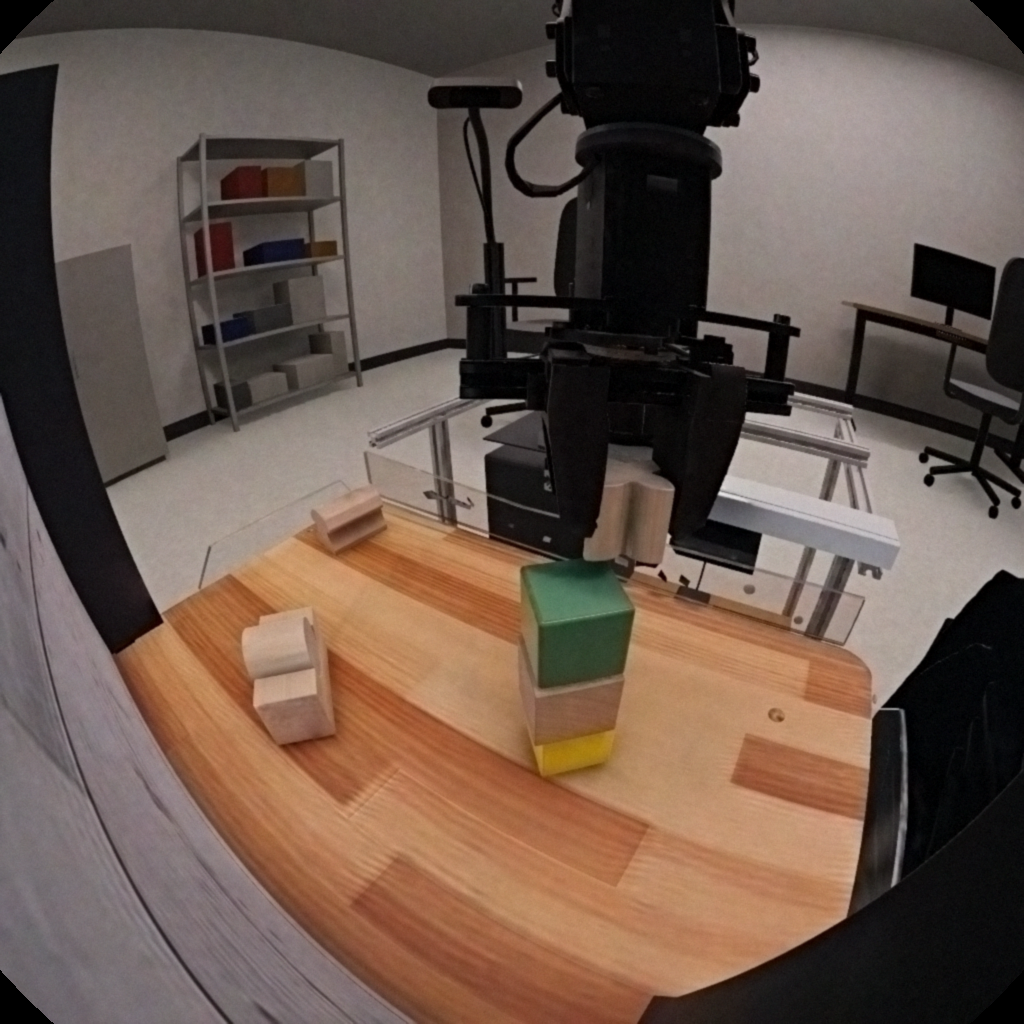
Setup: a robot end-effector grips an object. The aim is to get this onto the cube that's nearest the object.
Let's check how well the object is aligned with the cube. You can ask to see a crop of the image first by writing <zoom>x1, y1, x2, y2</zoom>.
<zoom>490, 410, 780, 700</zoom>
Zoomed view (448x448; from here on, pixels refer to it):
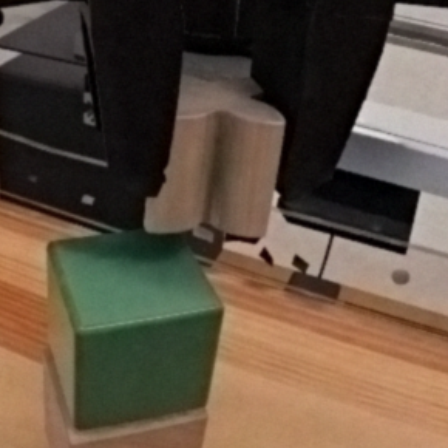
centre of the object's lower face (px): (202, 206)
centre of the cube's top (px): (131, 271)
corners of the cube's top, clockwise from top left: (45, 239), (176, 221), (228, 306), (76, 332)
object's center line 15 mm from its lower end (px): (210, 139)
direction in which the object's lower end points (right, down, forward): [0.00, 0.90, 0.44]
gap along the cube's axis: 6.6 mm
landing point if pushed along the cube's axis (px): (199, 232)
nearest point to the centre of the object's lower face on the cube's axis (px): (133, 243)

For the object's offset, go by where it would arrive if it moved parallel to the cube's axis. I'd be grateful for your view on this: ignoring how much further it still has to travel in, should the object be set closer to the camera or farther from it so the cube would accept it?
closer

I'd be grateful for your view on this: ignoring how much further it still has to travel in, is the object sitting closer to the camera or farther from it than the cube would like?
farther

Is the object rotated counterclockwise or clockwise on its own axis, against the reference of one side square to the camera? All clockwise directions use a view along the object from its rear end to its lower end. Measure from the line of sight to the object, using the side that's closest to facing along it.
counterclockwise

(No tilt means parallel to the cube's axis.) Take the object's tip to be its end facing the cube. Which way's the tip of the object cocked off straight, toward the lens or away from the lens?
Toward

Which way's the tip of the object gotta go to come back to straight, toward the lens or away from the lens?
Away

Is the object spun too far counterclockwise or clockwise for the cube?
Clockwise

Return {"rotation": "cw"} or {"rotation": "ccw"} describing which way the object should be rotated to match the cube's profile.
{"rotation": "ccw"}

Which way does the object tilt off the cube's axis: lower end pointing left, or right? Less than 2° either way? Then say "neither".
neither
